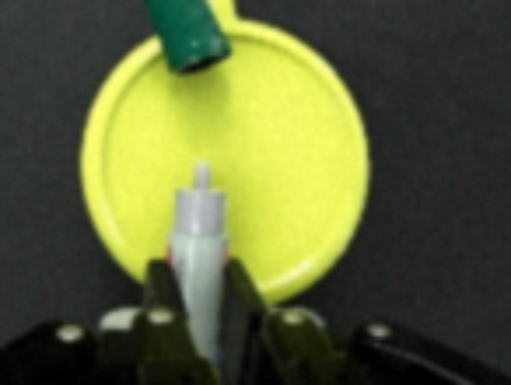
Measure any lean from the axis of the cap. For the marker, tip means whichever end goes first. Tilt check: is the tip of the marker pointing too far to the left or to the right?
right
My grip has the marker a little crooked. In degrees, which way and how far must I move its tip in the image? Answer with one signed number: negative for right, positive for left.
23°
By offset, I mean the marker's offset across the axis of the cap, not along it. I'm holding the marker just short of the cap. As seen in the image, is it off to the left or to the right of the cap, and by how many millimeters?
To the left, 9.2 mm
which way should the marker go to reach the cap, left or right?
right
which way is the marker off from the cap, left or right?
left
